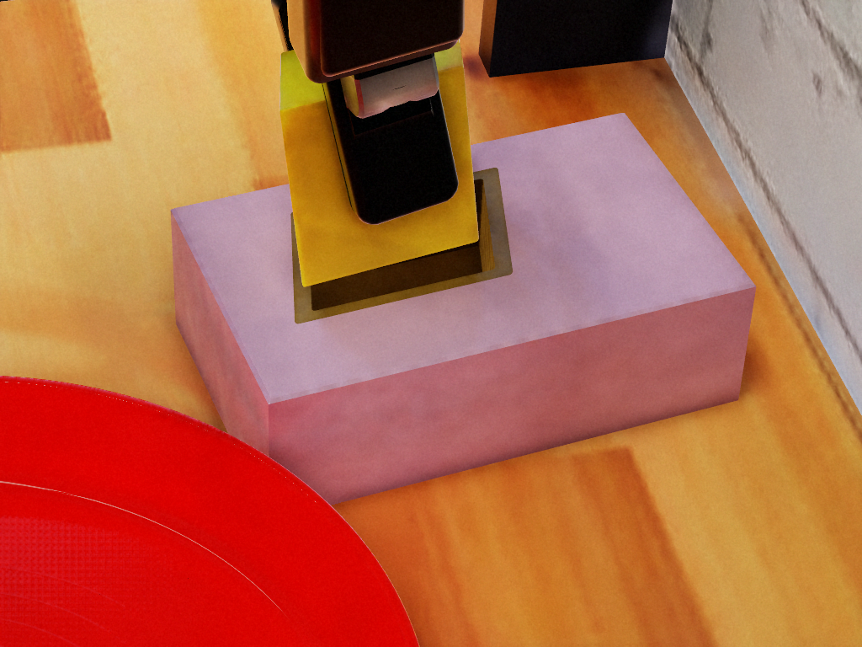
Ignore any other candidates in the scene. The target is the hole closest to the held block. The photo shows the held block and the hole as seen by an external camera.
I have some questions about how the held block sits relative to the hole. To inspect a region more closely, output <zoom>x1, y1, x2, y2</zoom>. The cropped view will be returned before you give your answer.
<zoom>200, 70, 570, 440</zoom>
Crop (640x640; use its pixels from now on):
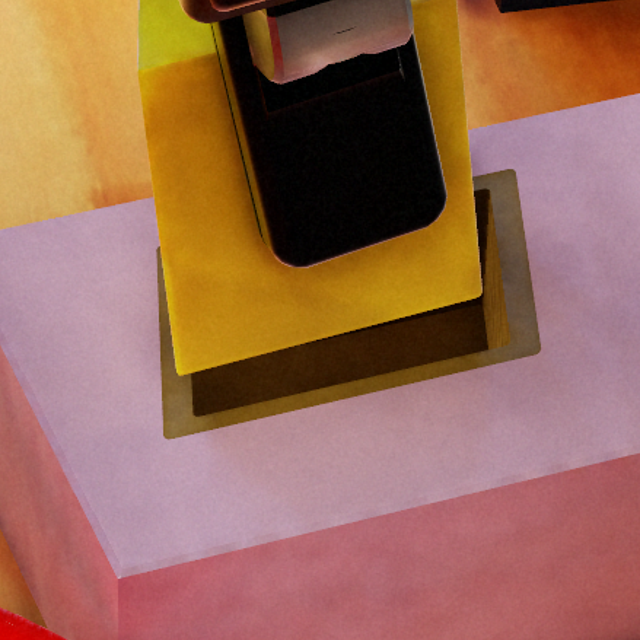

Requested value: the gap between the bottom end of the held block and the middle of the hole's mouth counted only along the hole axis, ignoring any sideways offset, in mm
4.0

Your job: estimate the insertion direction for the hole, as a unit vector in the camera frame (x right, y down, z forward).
[-0.03, 0.75, 0.66]

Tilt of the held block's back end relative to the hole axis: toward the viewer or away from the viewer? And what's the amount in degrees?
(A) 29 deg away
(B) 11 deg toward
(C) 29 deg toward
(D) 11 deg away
D

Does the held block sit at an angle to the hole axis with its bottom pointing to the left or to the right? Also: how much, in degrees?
7 deg right

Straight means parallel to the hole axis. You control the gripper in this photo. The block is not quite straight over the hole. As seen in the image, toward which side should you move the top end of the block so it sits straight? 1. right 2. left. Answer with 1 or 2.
1

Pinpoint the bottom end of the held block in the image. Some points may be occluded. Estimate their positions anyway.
(327,281)

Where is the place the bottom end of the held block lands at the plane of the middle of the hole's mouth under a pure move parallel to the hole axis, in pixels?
(326,307)

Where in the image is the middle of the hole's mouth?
(346,298)

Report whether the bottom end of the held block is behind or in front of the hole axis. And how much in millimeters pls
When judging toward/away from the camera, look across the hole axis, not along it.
1.9 mm in front
